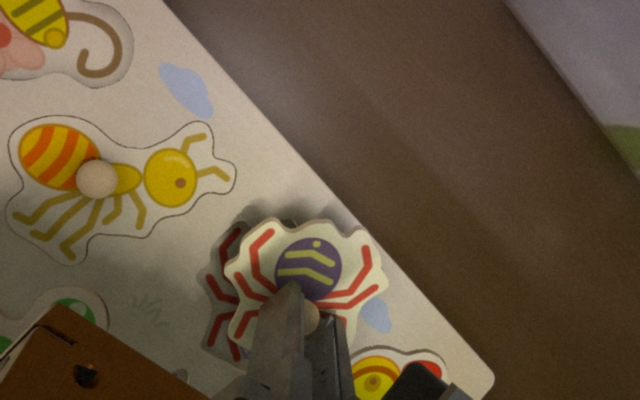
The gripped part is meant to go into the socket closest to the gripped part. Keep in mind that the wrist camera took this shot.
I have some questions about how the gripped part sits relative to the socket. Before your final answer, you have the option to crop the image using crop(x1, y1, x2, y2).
crop(60, 40, 420, 400)
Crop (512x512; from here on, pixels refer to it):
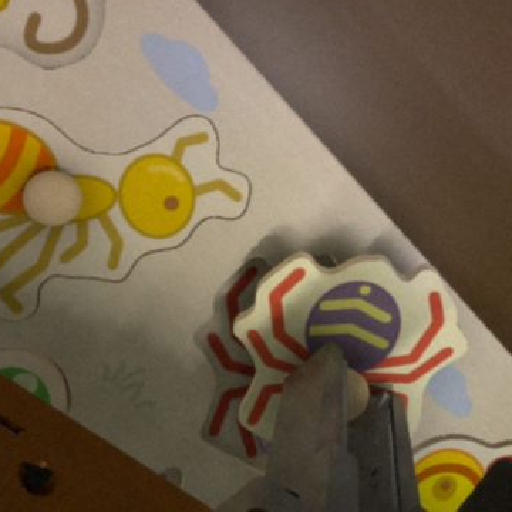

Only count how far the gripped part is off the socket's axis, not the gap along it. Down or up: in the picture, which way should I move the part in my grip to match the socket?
down

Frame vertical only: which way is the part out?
Toward the top

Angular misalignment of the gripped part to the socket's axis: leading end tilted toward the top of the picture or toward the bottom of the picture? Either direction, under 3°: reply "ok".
up

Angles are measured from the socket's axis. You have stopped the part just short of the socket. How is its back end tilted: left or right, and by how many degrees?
Left, 14°

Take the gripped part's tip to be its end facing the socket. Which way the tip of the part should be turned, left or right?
It should be turned to the left.

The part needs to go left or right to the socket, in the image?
Left
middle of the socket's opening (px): (302, 363)
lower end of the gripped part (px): (347, 355)
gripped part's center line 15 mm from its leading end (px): (350, 391)
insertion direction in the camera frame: [-0.34, -0.17, 0.93]
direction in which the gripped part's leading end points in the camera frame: [-0.08, -0.43, 0.90]
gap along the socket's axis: 16.1 mm
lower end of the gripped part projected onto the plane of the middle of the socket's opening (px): (329, 336)
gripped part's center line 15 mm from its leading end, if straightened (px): (366, 375)
